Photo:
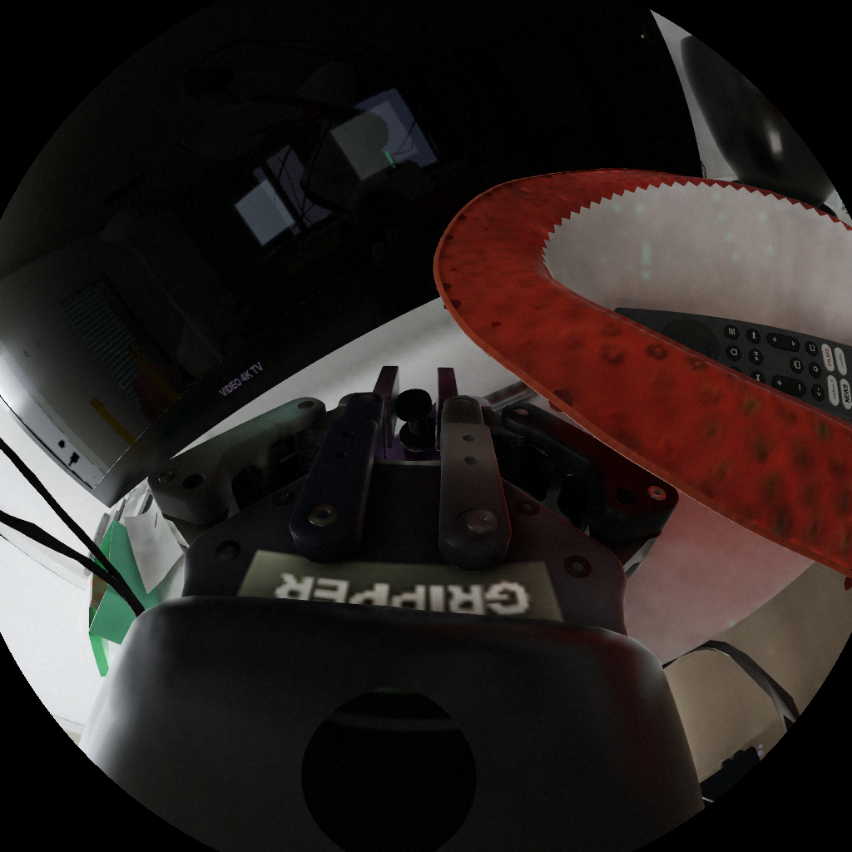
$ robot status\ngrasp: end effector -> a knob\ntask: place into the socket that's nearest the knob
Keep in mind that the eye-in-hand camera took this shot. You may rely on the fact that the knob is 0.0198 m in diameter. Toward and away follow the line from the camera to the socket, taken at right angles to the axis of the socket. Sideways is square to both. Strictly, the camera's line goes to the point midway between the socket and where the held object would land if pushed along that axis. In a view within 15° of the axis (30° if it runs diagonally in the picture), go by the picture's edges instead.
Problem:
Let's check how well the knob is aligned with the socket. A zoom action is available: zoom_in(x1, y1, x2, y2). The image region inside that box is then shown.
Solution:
zoom_in(370, 370, 470, 470)
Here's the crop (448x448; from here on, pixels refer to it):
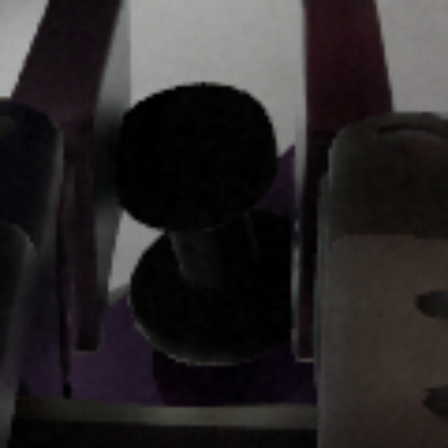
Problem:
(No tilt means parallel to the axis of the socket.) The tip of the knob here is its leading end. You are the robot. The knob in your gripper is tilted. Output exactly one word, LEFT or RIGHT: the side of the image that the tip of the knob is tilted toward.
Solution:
LEFT
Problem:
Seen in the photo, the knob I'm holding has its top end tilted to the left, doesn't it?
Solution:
No
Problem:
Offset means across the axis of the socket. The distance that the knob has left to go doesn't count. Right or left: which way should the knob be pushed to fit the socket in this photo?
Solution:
It should be pushed to the left.
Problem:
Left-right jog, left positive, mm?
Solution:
1.1 mm
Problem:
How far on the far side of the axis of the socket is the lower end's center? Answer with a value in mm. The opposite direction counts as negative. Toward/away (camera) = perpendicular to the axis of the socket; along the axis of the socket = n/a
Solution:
1.3
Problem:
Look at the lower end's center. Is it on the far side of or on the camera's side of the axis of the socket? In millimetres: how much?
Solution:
far side, 1.3 mm
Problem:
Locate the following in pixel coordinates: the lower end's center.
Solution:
(228,294)
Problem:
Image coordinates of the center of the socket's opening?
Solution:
(244,333)
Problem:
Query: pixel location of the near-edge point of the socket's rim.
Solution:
(292,395)
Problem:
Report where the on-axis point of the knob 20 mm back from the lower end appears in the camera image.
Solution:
(190,150)
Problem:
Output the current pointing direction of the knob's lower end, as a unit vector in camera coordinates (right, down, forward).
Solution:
[0.17, 0.69, 0.70]
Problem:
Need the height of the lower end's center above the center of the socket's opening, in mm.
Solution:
4.5 mm
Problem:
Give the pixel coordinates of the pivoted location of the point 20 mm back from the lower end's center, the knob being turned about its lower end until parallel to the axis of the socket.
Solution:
(133,170)
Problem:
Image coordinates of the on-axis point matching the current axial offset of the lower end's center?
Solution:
(225,308)
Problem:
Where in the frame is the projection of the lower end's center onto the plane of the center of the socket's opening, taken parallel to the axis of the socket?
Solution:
(247,319)
